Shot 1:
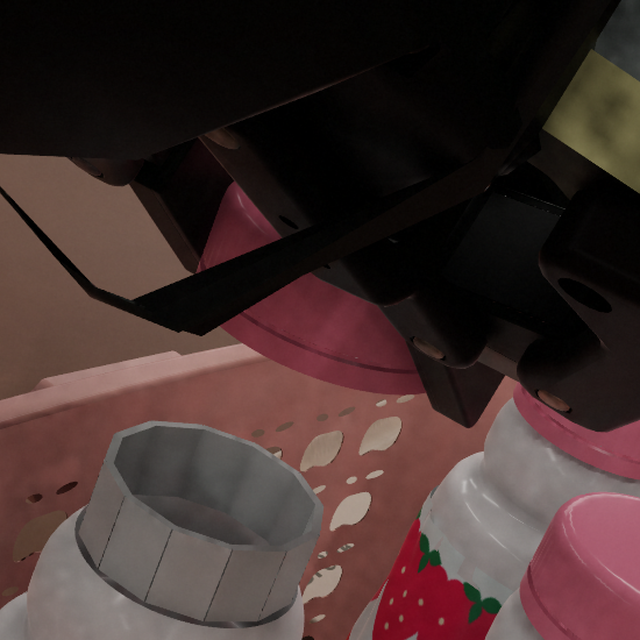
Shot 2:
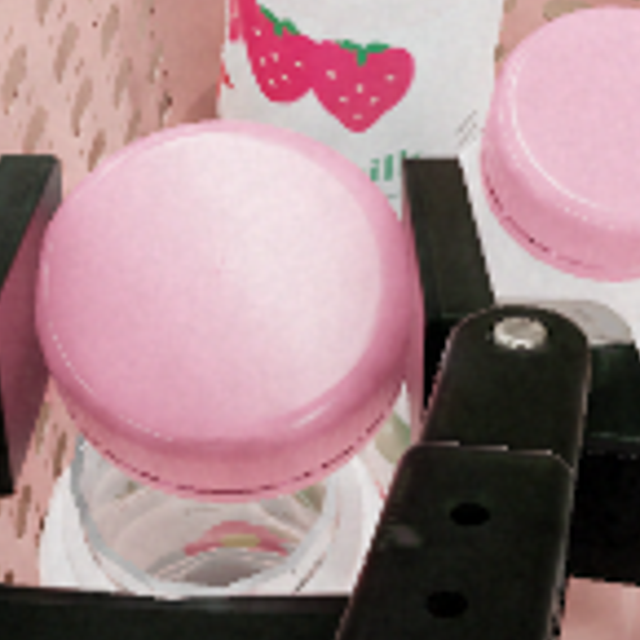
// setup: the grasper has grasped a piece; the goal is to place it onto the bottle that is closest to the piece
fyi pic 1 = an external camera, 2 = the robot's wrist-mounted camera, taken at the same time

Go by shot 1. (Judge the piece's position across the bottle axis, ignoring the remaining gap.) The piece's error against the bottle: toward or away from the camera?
Away
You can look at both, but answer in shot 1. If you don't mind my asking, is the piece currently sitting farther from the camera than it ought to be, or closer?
farther
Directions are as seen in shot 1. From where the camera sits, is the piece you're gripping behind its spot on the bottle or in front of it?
Behind
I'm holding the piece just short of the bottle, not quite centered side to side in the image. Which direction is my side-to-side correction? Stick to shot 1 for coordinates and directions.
Leftward.
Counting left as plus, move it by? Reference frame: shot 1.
6.3 mm
